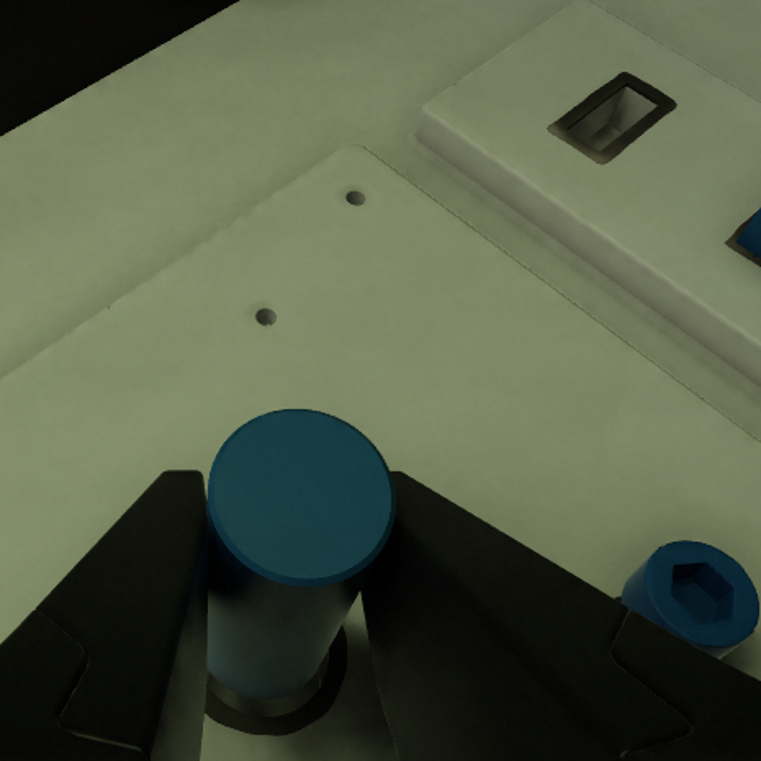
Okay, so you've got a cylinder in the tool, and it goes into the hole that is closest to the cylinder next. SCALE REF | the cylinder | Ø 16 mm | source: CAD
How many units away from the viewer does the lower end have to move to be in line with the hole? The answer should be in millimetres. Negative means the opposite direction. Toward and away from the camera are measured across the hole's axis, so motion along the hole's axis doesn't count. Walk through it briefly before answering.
Lower end at (260, 633), hole at (262, 648)
Gap along the axis ≈ 4.6 mm
Pushed straight in, it lands at (257, 645)
Its miss has a component of 0.8 px away from the viewer
Scale that way ≈ 7.61 px/mm
Offset = 0.8 / 7.61 = 0.1 mm
Answer: -0.1
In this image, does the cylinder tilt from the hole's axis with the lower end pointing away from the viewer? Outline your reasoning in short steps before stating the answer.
If it were straight, the cylinder would be seen about 20° from end-on
It's seen about 14° from end-on
Its rear end leans 20 - 14 = 6° toward the viewer, so its lower end points away from the viewer
Answer: Yes
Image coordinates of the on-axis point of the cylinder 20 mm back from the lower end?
(273, 588)
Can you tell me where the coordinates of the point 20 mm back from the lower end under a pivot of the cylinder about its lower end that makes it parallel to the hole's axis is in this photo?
(278, 571)
